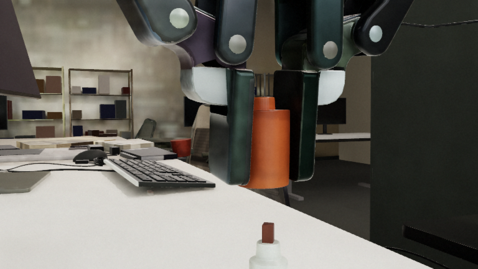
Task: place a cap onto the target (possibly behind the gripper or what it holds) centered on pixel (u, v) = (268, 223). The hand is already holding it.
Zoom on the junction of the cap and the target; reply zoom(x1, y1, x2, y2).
zoom(170, 70, 360, 260)
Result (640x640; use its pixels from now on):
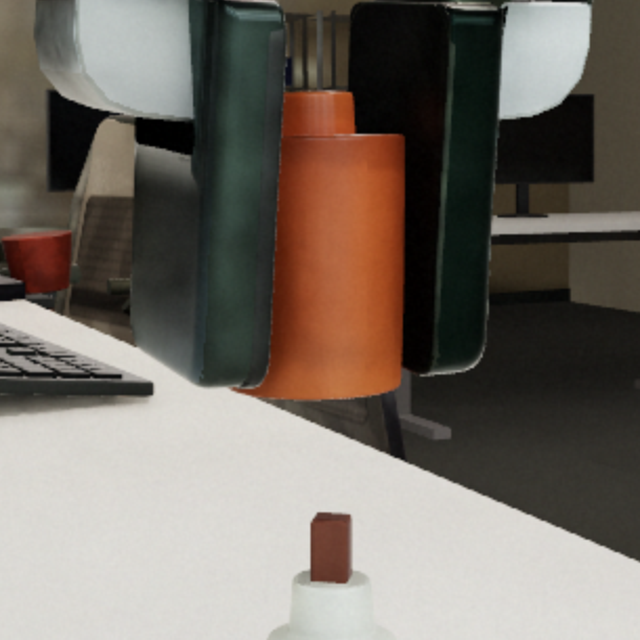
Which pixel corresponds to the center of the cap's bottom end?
[312, 385]
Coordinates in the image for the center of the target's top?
[331, 516]
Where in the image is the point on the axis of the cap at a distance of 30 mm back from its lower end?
[307, 95]
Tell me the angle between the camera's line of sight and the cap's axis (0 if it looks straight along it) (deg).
81 degrees
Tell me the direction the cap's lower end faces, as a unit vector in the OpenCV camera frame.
[0.02, 1.00, 0.05]
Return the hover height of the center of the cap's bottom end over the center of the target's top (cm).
1.11 cm
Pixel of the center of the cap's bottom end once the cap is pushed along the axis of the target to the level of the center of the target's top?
[313, 491]
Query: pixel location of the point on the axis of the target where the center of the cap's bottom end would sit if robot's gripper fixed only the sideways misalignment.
[330, 402]
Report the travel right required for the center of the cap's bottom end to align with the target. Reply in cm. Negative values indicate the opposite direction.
0.18
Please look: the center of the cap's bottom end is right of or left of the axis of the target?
Left
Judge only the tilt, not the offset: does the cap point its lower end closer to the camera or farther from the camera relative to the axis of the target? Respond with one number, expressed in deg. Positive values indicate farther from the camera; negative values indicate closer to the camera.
0
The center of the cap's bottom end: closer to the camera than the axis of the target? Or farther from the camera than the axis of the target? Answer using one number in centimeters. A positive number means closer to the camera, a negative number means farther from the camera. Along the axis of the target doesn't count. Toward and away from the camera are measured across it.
-1.02
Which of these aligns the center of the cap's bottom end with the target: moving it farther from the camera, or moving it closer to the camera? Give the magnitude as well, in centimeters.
Closer, 1.02 cm
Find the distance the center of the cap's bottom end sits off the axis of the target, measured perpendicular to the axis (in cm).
1.04 cm
